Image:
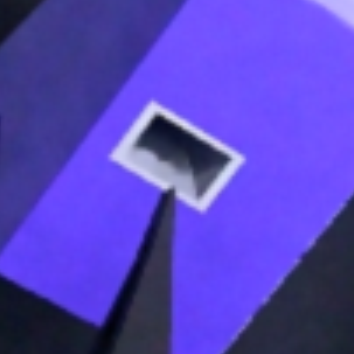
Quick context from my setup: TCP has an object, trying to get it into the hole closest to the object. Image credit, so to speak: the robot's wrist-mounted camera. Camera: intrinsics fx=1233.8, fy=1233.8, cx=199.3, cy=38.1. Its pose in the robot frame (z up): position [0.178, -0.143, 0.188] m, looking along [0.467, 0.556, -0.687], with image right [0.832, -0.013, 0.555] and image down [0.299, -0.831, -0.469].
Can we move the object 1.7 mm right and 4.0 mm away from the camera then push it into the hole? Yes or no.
No. Swing the object's back end 13° right, pivoting on its leading end. Twist it 13° counterclockwise, as seen from its back end. Then make that move, and slide it straight in.
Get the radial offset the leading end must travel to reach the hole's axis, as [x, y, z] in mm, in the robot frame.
[3.6, -1.9, -1.4]
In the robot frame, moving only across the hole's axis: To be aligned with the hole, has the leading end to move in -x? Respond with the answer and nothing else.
No
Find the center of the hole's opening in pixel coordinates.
(177, 157)
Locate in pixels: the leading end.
(168, 192)
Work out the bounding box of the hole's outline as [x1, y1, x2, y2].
[122, 111, 232, 202]
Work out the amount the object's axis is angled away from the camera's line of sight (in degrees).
33°
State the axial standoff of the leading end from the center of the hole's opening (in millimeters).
14.9 mm
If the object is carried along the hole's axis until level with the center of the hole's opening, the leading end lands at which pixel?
(157, 129)
